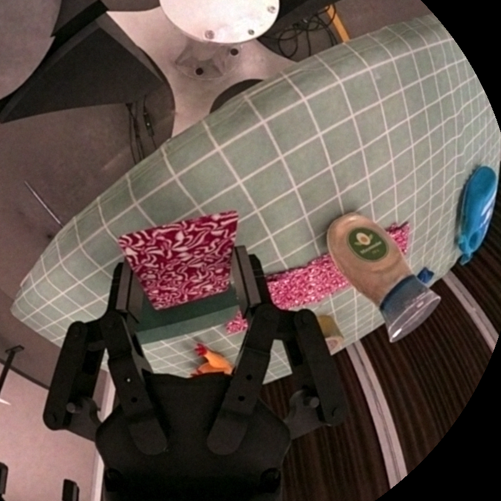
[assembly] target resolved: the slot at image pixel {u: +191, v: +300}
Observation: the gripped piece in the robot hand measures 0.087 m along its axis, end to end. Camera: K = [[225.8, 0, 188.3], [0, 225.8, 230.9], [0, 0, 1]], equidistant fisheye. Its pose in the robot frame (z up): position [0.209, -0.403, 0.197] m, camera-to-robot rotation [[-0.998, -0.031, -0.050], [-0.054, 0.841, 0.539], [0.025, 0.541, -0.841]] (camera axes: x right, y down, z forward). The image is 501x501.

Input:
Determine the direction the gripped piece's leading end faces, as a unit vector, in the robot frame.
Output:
[-0.14, 0.95, -0.29]

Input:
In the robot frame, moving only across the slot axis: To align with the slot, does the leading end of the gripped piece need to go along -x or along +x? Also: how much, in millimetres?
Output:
+x, 3 mm

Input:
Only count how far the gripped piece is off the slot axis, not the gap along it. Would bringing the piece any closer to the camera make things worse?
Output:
Yes

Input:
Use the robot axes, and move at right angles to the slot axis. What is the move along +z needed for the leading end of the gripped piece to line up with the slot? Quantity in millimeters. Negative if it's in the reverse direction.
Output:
-16

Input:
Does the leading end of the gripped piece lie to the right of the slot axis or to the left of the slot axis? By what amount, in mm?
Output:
right, 1 mm

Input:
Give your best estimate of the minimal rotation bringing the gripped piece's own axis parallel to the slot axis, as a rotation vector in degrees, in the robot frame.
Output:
[2, 0, -1]

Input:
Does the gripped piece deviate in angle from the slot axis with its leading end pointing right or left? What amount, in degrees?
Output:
right, 1°
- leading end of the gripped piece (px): [192, 300]
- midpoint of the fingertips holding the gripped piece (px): [186, 260]
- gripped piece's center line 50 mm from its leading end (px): [185, 266]
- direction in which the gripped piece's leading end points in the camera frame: [0.08, 0.64, 0.76]
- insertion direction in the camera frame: [0.07, 0.67, 0.74]
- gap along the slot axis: 35 mm
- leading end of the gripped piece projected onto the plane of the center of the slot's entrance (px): [194, 316]
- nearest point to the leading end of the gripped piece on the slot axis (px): [188, 282]
